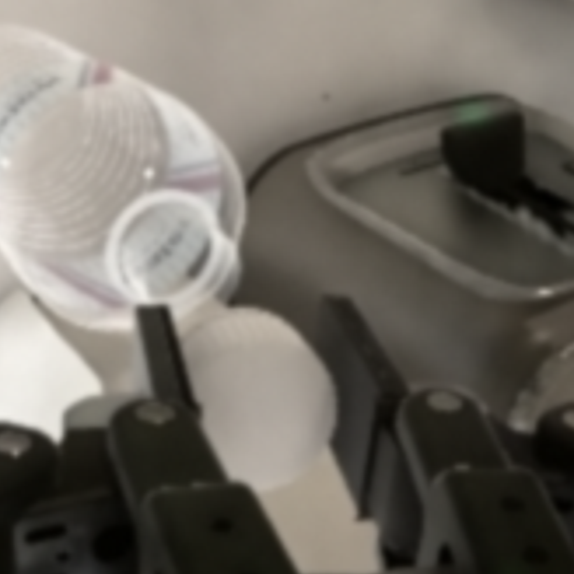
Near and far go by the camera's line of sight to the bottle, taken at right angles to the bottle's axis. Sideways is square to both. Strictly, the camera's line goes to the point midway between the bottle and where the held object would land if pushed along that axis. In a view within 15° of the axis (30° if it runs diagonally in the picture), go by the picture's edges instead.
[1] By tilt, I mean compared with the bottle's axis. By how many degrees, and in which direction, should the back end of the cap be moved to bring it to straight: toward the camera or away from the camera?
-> 16.9°, away from the camera
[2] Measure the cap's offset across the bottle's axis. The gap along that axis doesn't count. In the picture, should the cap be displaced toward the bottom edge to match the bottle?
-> No
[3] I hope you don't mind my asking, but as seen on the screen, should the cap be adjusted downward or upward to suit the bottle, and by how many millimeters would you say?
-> Upward, 8.4 mm
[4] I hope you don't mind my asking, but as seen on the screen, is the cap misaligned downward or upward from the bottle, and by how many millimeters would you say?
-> Downward, 8.4 mm
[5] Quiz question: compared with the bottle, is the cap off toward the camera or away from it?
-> Toward it
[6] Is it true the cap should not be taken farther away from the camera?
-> No
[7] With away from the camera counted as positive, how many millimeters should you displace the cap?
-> 3.2 mm
